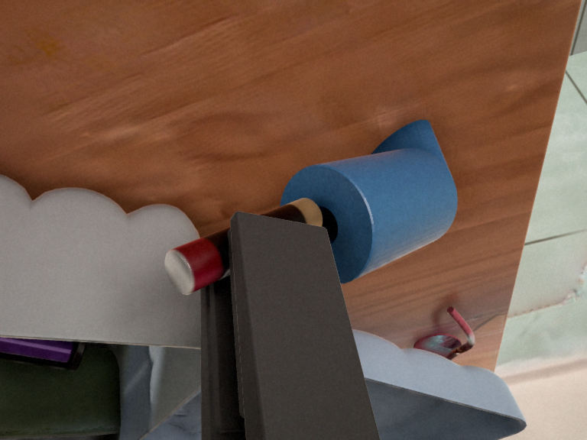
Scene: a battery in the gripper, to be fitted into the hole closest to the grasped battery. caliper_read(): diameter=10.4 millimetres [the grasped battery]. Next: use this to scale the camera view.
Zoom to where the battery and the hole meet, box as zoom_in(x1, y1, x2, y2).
zoom_in(240, 160, 360, 280)
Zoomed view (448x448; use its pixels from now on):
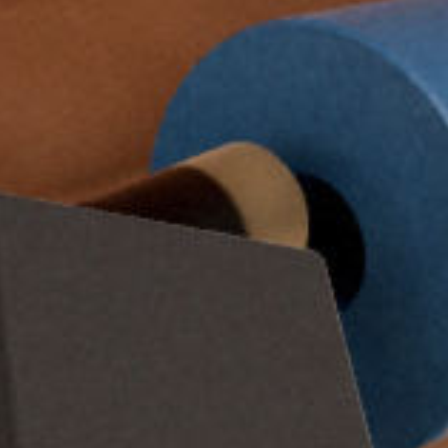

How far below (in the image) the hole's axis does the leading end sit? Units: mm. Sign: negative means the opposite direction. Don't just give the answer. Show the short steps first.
Leading end at (270, 202), hole at (306, 246)
Gap along the axis ≈ 3.0 mm
Pushed straight in, it lands at (296, 195)
Its miss has a component of 52.1 px toward the top of the picture
Scale that way ≈ 13.19 px/mm
Offset = 52.1 / 13.19 = 3.9 mm
Final answer: -3.9

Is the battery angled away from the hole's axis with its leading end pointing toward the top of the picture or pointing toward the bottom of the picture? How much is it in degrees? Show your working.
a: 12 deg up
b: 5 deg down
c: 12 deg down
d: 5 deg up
Leading end at (270, 202)
10 mm back along its center line: (178, 242)
If it were straight, that would be at (176, 229)
The difference has a component of 12.8 px toward the bottom of the picture
At about 14.16 px/mm, that's 12.8 / 14.16 = 0.9 mm
Its tail end leans asin(0.9 / 10) = 5° that way, so its leading end points toward the top of the picture
Final answer: d

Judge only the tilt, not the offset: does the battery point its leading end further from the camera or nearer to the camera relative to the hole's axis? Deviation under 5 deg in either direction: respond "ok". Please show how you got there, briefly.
If it were straight, the battery would be seen about 43° from end-on
It's seen about 45° from end-on
Its tail end leans 45 - 43 = 2° further from the camera, so its leading end points nearer to the camera
Final answer: ok
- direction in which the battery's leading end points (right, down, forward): [0.67, -0.29, 0.68]
